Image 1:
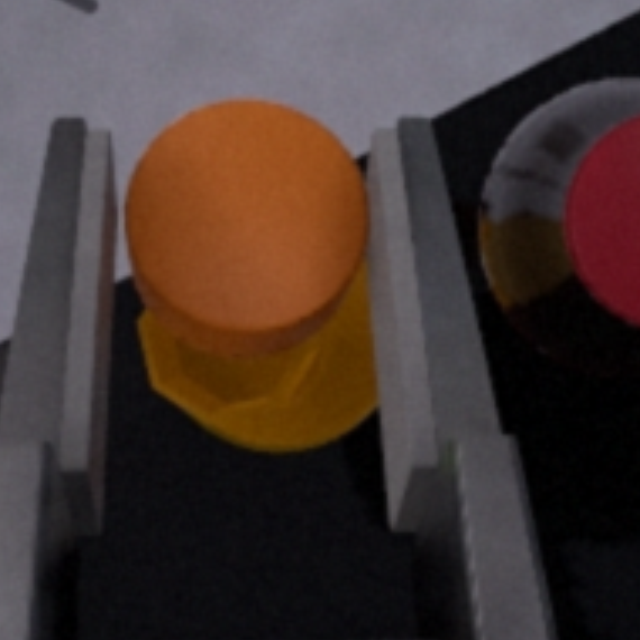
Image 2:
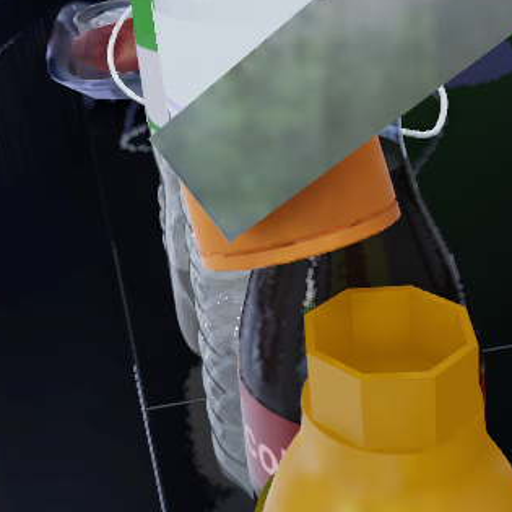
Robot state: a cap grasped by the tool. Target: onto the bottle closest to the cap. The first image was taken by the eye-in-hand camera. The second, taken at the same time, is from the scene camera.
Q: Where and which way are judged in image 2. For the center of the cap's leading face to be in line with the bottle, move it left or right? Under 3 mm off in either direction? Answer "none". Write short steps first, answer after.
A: Leading end at [300, 241], bottle at [387, 329]
Gap along the axis ≈ 11.3 mm
Pushed straight on, it lands at [305, 301]
Its miss has a component of 79.7 px left
Scale that way ≈ 6.39 px/mm
Offset = 79.7 / 6.39 = 12.5 mm
So: right
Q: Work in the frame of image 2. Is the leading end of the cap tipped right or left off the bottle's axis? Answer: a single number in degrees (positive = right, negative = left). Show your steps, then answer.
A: Leading end at [300, 241]
10 mm back along its center line: [283, 182]
If it were straight, that would be at [295, 186]
The difference has a component of 13.0 px left
At about 6.37 px/mm, that's 13.0 / 6.37 = 2.0 mm
Its rear end leans asin(2.0 / 10) = 12° that way, so its leading end points right
So: 12
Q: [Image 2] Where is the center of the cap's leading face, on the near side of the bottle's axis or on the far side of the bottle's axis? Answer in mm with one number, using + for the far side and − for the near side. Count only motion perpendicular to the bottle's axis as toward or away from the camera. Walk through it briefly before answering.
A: Image 2: leading end at [300, 241], bottle at [387, 329]
Image 1: leading end at [242, 246], bottle at [220, 338]
Let g be the gap along the axis, d the offset away from image 2's camera, and s the offset to the right in image 2
s ≈ -12.5 mm
In image 2 it looks 14.0 mm out along the axis: 0.83 g + 0.56 d + 0.03 s = 14.0
In image 1 it looks -6.6 mm out along the axis: 0.26 g - 0.96 d + 0.09 s = -6.6
Solving: g = 11.4 mm, d = 8.8 mm
So: 8.8
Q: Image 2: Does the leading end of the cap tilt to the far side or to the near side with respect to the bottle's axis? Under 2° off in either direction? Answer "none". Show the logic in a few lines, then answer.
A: If it were straight, the cap would be seen about 61° from end-on
It's seen about 80° from end-on
Its rear end leans 80 - 61 = 19° to the far side, so its leading end points to the near side
So: near side
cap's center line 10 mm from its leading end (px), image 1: [245, 227]
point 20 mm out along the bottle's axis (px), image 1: [183, 348]
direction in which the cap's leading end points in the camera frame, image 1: [-0.04, 0.30, 0.95]
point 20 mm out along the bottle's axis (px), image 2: [381, 215]
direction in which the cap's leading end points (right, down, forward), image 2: [0.28, 0.96, 0.04]
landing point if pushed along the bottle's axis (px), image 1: [260, 246]
